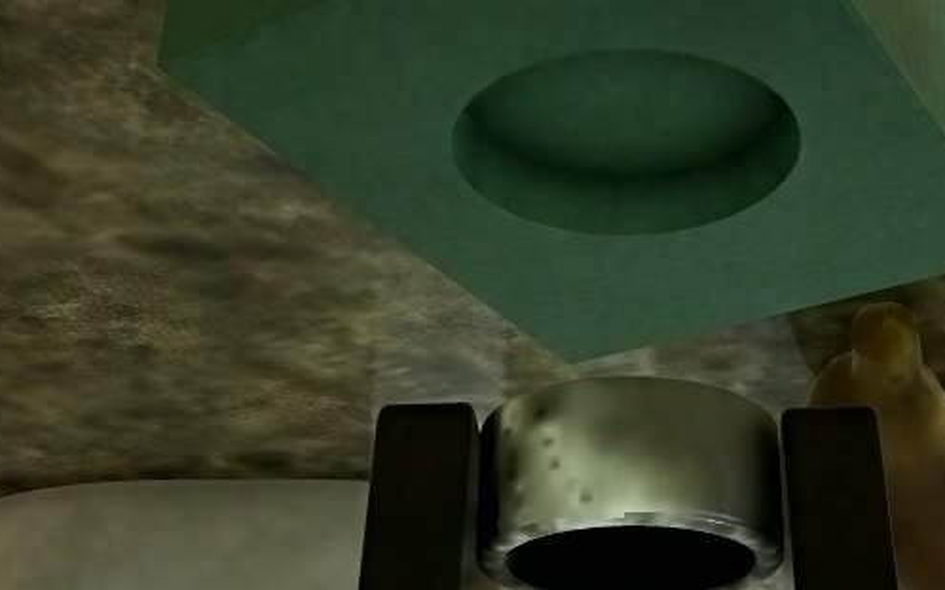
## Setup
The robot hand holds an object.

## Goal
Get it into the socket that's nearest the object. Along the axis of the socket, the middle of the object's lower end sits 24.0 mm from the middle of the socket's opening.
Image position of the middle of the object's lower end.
[629, 432]

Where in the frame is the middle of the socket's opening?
[626, 150]

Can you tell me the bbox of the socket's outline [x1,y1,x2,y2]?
[452, 48, 801, 235]

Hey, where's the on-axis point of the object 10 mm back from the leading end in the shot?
[630, 554]

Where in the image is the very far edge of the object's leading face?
[630, 483]

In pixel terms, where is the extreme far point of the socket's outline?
[627, 235]

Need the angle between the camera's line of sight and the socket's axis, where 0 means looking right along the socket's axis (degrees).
58°

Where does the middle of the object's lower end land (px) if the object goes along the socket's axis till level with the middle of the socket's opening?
[626, 177]

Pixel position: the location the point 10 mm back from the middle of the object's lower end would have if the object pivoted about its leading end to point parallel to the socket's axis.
[630, 553]

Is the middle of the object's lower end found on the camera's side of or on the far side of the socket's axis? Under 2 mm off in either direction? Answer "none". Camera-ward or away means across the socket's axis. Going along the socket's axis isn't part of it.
far side

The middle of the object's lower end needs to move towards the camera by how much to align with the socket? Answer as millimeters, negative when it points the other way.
5

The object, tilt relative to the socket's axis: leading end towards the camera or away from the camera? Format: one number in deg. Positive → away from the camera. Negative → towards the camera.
-1

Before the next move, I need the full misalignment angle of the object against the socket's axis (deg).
1°
